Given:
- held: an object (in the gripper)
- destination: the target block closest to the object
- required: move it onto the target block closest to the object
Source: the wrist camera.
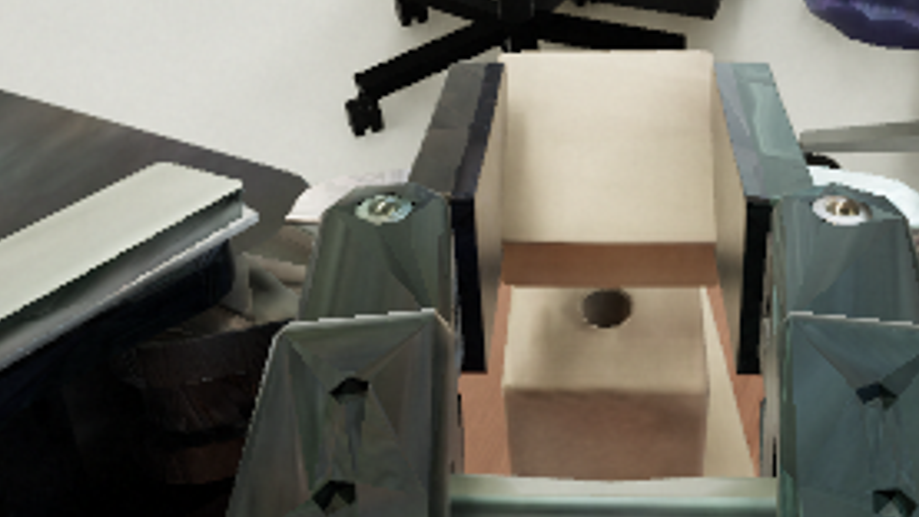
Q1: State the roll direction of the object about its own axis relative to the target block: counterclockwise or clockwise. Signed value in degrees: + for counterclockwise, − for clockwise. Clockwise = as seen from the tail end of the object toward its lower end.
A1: 1.0
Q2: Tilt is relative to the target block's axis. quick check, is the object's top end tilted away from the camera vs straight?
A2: no
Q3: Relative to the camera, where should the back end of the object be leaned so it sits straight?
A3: Away from the camera
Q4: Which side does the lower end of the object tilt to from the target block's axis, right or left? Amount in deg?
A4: right, 0.2°
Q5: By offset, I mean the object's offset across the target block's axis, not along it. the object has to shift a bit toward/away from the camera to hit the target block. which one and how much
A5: toward, 1.7 mm
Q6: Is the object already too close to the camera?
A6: No
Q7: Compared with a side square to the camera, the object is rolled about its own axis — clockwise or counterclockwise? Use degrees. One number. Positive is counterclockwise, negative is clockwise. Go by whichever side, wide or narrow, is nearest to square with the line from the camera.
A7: 1.0
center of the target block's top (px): x=606, y=305
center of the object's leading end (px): x=606, y=192
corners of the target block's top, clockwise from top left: x=516, y=233, x=697, y=236, x=712, y=390, x=500, y=387
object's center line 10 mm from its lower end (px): x=606, y=157
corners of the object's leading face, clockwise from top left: x=505, y=106, x=705, y=104, x=720, y=289, x=496, y=290
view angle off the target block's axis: 42.6°
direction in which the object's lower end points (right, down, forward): [0.02, 0.56, 0.83]
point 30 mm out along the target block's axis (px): x=608, y=152
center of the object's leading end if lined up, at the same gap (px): x=607, y=200
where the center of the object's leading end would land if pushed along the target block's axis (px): x=605, y=297
